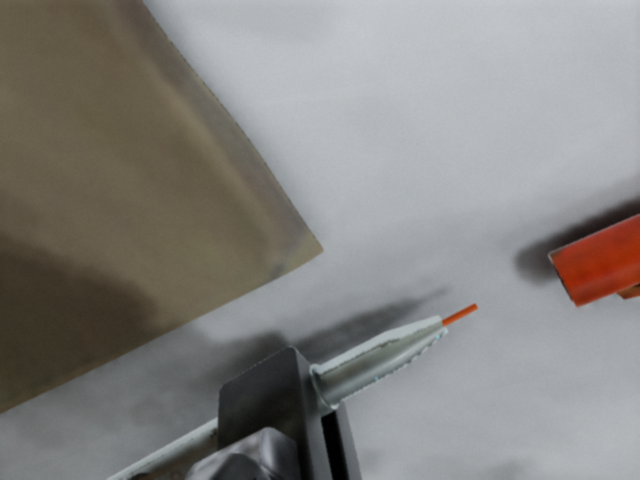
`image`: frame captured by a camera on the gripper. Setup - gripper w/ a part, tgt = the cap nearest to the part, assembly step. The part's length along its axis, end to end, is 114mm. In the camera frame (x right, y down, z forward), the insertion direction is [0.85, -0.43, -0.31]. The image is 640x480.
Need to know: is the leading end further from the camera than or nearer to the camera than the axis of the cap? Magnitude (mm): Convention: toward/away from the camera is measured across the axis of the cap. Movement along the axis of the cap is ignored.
Unclear from this view: probably between 23.0 mm nearer and 0.0 mm. I'd look again from closer, or from another side.

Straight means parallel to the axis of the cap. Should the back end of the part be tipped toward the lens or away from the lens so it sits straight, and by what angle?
Away from the lens, 4°

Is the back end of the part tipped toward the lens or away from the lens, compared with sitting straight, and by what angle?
Toward the lens, 4°

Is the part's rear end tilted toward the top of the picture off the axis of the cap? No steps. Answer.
no

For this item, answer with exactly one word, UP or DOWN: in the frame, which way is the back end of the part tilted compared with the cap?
DOWN

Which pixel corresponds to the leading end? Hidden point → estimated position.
(476, 305)

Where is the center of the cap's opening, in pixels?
(561, 280)

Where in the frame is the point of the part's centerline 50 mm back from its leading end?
(282, 409)

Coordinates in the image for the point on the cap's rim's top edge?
(550, 259)

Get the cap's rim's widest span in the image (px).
48 px

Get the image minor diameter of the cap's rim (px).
2 px

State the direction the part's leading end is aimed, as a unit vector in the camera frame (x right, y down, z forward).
[0.83, -0.51, -0.22]

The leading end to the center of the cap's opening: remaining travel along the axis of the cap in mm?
17.3 mm

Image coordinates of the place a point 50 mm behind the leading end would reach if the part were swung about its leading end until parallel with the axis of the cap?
(280, 387)

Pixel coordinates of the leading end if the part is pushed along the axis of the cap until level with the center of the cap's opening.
(557, 271)
